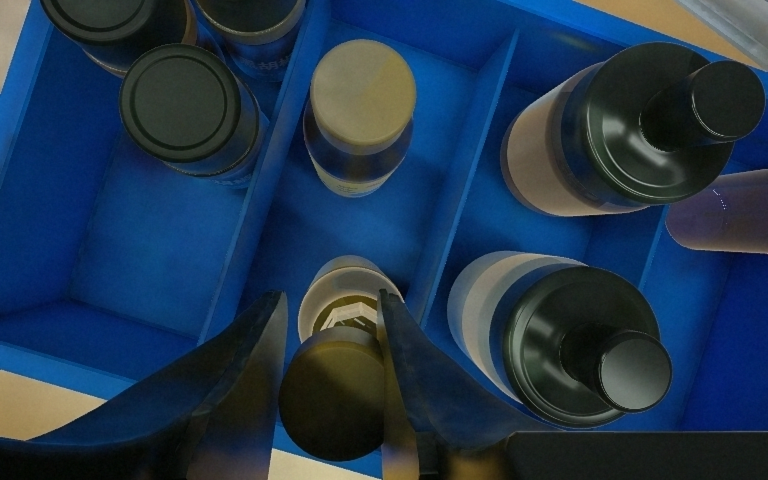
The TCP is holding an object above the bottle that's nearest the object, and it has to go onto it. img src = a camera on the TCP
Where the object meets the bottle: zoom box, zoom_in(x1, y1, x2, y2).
zoom_in(240, 260, 460, 480)
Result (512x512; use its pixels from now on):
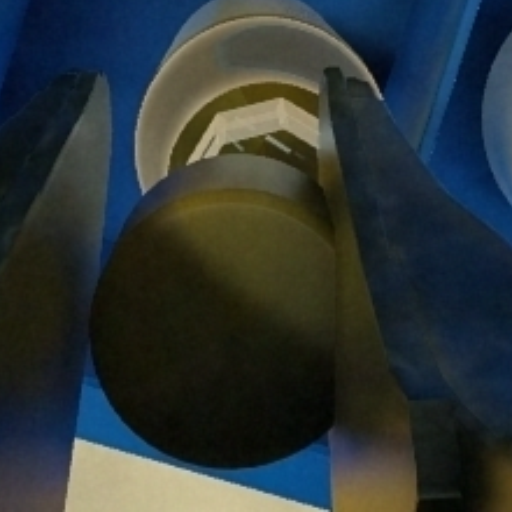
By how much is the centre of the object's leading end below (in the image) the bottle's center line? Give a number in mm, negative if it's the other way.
6.5
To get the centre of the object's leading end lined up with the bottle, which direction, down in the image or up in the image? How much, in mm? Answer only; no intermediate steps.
Up, 6.5 mm
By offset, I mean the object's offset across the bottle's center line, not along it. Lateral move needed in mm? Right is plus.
3.9 mm
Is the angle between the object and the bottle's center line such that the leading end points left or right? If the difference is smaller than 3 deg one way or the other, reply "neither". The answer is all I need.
neither
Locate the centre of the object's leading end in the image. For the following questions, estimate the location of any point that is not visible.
(236, 276)
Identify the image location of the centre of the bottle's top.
(271, 210)
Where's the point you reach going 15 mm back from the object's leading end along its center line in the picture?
(233, 320)
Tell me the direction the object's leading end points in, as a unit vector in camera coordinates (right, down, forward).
[-0.05, -0.03, 1.00]
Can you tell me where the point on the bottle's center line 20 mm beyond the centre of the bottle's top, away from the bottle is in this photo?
(277, 255)
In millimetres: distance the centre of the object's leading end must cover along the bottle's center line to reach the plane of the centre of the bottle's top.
Can't tell exactly from nearly end-on: probably 0 to 10 mm. A side view would help.
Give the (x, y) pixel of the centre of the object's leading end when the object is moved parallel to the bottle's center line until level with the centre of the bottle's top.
(236, 269)
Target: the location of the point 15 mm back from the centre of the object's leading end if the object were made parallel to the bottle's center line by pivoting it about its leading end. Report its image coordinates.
(236, 318)
